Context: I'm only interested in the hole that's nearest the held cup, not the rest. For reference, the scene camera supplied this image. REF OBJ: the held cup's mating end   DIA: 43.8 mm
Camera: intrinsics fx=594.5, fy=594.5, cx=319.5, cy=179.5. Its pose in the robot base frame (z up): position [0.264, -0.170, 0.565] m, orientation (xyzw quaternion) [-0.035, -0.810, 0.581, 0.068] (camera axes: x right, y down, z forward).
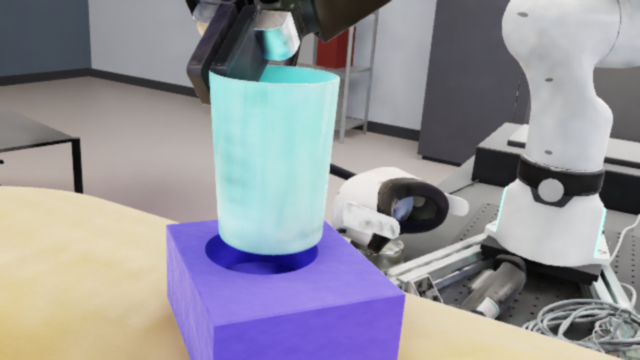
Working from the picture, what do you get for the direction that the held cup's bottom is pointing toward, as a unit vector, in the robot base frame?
[0.00, 0.00, -1.00]
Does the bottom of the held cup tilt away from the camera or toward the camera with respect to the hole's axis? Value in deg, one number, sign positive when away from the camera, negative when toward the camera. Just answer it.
0
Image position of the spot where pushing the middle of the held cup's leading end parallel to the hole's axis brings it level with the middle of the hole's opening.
[269, 250]
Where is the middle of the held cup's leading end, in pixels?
[270, 233]
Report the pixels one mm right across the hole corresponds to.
2.4
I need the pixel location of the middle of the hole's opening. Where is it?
[262, 248]
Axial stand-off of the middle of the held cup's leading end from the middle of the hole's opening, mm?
7 mm
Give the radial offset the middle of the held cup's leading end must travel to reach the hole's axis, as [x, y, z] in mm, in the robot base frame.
[3.1, -2.0, 0.0]
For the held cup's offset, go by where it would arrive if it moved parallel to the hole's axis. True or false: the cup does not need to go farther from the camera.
False
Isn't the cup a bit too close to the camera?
Yes
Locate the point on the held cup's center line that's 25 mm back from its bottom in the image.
[273, 175]
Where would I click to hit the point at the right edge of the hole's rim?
[318, 250]
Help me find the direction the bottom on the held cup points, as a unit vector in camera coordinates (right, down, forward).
[-0.07, 0.95, 0.32]
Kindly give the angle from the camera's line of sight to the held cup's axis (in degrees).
66
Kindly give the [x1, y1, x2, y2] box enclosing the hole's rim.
[204, 226, 318, 274]
